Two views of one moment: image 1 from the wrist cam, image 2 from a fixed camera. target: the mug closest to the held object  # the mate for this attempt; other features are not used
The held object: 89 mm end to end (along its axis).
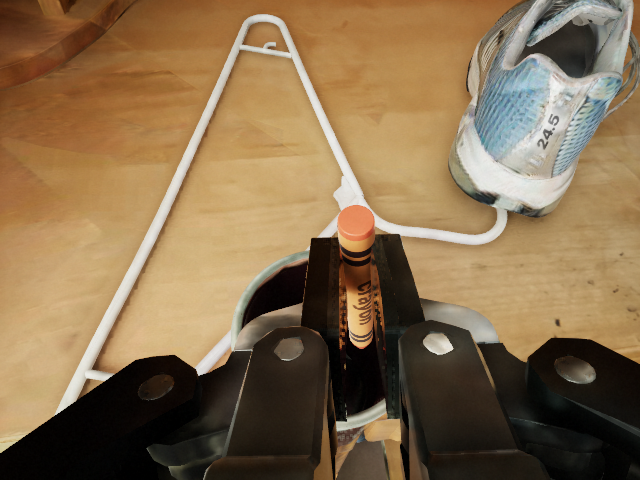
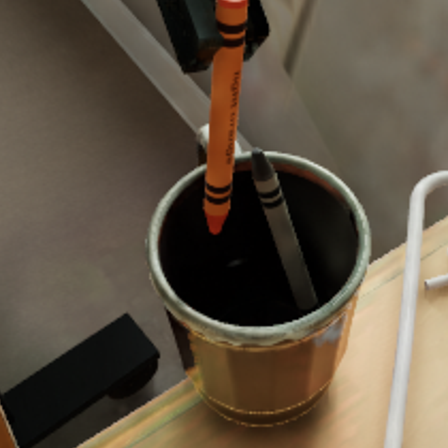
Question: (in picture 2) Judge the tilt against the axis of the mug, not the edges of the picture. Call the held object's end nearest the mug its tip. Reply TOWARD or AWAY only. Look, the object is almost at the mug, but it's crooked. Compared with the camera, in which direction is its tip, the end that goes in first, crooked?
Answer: TOWARD
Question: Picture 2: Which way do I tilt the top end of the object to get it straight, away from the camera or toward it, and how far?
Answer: Toward the camera, 8 degrees
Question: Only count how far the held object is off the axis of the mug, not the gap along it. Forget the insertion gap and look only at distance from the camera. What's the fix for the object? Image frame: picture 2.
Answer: Move it toward the camera.
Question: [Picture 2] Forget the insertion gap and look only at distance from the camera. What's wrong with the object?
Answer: Too far from the camera.
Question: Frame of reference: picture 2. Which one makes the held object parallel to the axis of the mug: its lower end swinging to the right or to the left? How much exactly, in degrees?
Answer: 7° right
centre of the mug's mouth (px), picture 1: [328, 327]
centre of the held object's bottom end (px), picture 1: [361, 344]
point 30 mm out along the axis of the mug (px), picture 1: [335, 290]
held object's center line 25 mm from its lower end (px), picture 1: [360, 322]
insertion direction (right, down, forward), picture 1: [-0.07, 0.57, 0.82]
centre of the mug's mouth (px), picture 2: [258, 235]
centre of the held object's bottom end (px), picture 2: [214, 231]
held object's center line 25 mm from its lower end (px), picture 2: [219, 175]
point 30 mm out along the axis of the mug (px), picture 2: [256, 178]
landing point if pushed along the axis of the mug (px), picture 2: [215, 233]
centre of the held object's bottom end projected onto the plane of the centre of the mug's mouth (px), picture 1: [361, 345]
